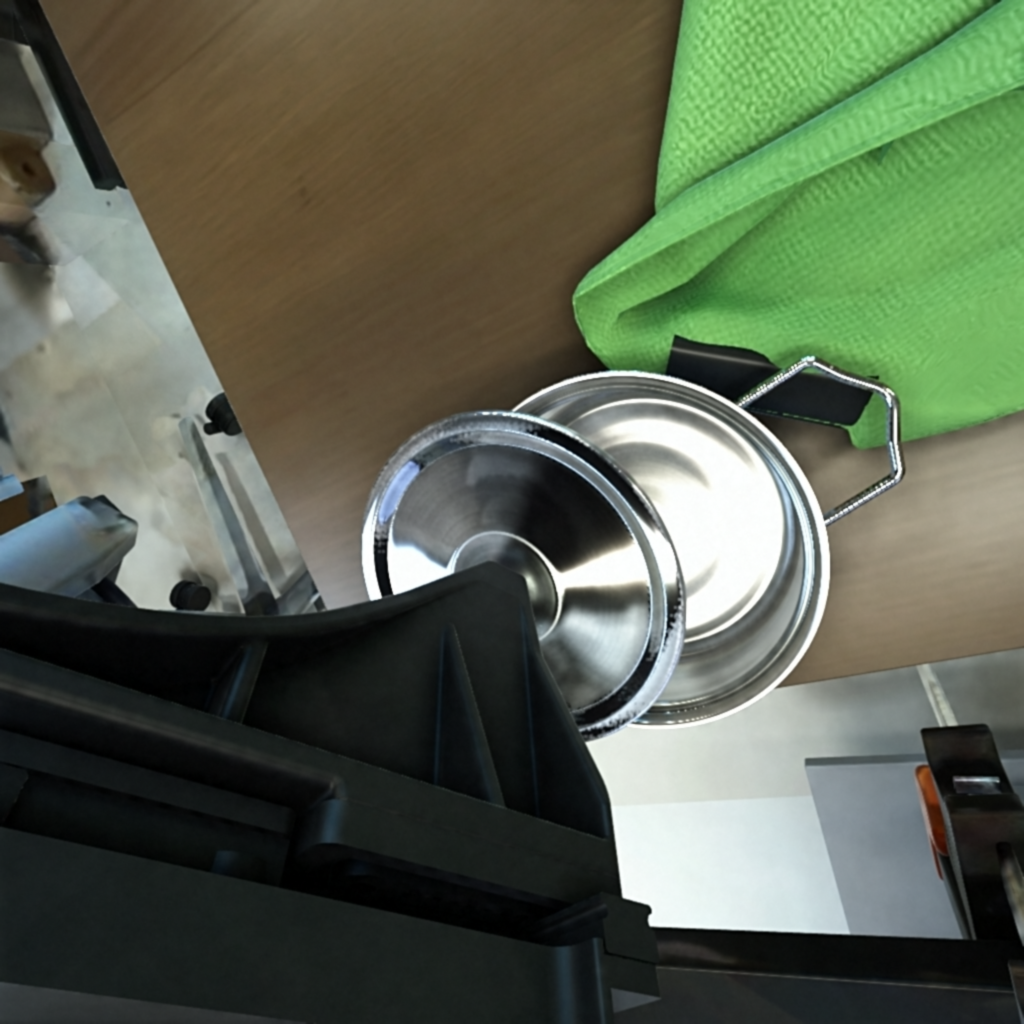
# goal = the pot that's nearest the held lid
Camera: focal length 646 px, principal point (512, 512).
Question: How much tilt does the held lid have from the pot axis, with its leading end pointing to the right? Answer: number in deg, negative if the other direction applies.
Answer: 4
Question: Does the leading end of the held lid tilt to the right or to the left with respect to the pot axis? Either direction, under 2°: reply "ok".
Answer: right
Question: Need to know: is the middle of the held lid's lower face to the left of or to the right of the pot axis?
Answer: left
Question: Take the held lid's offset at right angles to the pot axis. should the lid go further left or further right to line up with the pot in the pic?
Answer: further right
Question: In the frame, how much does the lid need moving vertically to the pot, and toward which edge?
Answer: 9.8 mm, toward the top edge
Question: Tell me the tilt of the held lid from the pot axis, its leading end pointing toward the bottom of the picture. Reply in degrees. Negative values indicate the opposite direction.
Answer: -1
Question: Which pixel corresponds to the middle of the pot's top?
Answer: (620, 562)
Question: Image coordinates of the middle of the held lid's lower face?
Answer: (508, 585)
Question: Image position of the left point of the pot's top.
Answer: (451, 538)
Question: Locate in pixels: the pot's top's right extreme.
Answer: (828, 593)
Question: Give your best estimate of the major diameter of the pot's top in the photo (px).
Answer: 387
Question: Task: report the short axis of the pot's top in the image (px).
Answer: 347
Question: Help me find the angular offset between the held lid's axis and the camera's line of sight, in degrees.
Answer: 36
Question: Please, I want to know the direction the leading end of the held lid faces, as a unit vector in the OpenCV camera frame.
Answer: [0.44, -0.30, 0.85]
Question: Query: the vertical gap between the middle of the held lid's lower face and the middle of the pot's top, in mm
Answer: 4.6
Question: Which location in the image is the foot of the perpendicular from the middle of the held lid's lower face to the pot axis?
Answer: (615, 569)
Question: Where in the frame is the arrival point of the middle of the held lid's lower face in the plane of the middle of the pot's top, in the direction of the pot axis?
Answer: (514, 579)
